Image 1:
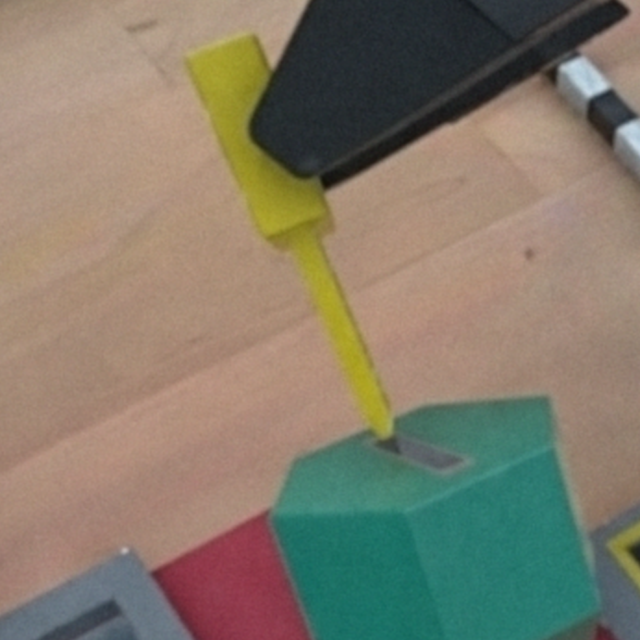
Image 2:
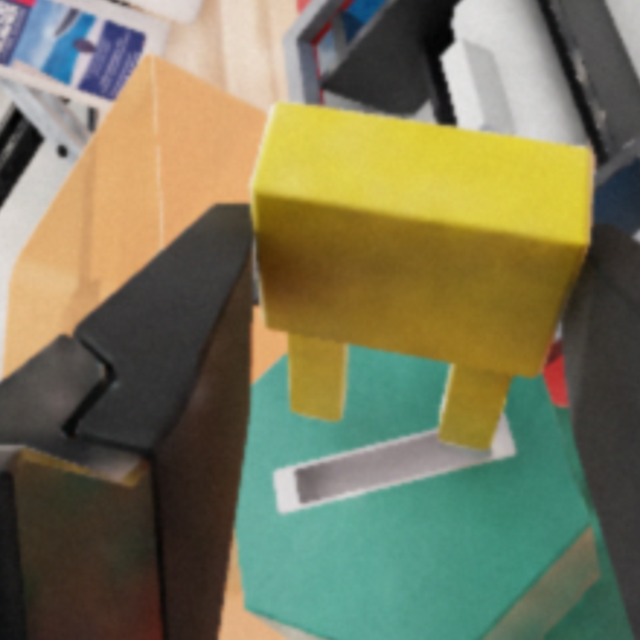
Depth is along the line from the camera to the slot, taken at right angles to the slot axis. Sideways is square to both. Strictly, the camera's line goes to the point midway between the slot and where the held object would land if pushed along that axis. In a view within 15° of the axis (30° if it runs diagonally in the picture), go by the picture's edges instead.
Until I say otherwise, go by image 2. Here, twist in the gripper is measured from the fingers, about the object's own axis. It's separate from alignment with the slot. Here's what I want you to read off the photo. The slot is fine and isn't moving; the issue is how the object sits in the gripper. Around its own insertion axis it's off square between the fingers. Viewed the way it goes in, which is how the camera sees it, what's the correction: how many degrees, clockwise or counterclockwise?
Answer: 10 degrees counterclockwise
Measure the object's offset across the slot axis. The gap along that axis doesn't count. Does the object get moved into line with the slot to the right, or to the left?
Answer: left
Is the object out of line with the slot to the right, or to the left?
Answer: right
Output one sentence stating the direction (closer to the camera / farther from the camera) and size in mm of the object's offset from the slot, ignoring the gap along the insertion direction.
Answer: The object is 2.6 mm farther from the camera.
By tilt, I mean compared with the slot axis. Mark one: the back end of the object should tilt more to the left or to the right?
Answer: left
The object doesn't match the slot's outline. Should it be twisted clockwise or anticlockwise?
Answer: anticlockwise
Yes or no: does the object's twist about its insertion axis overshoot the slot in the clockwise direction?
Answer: Yes
